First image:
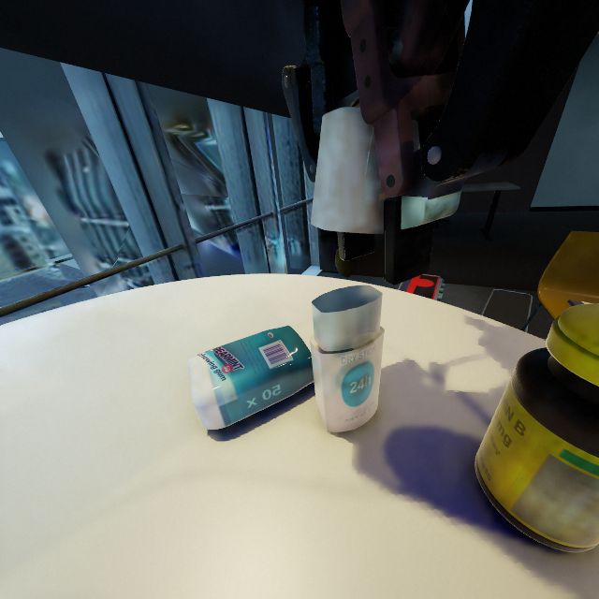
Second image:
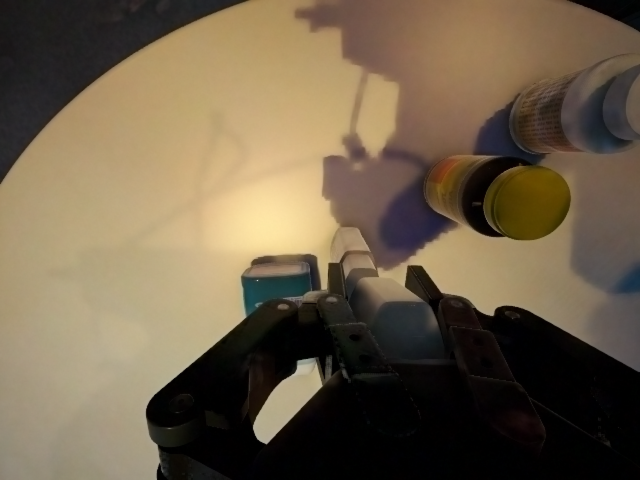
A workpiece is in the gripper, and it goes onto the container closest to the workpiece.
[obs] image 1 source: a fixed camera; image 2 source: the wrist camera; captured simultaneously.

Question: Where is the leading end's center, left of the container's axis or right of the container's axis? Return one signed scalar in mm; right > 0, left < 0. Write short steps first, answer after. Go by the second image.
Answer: Leading end at x=375, y=325, container at x=361, y=300
Gap along the axis ≈ 37.9 mm
Pushed straight on, it lands at x=364, y=291
Its miss has a component of 4.8 px right
Scale that way ≈ 1.72 px/mm
Offset = 4.8 / 1.72 = 2.8 mm
=> 2.8
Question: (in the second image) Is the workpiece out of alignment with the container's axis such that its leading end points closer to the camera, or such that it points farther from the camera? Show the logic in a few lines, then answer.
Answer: Leading end at x=375, y=325
30 mm back along its center line: x=392, y=352
If it were straight, that would be at x=388, y=366
The difference has a component of 11.7 px closer to the camera
At about 2.31 px/mm, that's 11.7 / 2.31 = 5.1 mm
Its back end leans asin(5.1 / 30) = 10° that way, so its leading end points farther from the camera
=> farther
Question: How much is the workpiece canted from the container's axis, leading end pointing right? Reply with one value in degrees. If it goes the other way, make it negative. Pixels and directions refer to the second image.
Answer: -6
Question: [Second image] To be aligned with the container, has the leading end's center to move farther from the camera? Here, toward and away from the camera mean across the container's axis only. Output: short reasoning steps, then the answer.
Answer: The second image: leading end at x=375, y=325, container at x=361, y=300
The first image: leading end at x=357, y=227, container at x=347, y=297
Let g be the gap along the axis, d the offset away from the second image's camera, and s the offset to the right in the second image
s ≈ 2.8 mm
In the second image it looks 12.6 mm out along the axis: 0.45 g + 0.89 d - 0.01 s = 12.6
In the first image it looks 34.2 mm out along the axis: 0.88 g - 0.38 d - 0.3 s = 34.2
Solving: g = 37.7 mm, d = -4.9 mm
=> yes
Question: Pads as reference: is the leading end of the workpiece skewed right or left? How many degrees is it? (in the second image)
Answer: 3 deg left
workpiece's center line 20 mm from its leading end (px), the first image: x=366, y=182
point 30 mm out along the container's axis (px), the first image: x=346, y=245
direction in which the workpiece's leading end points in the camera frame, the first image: [-0.09, 0.89, 0.45]
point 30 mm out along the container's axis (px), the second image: x=369, y=326
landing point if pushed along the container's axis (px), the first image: x=356, y=295
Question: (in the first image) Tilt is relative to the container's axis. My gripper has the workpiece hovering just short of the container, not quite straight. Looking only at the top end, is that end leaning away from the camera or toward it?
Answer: Away from the camera.
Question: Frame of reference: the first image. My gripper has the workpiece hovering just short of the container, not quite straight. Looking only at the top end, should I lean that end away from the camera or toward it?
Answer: Toward the camera.
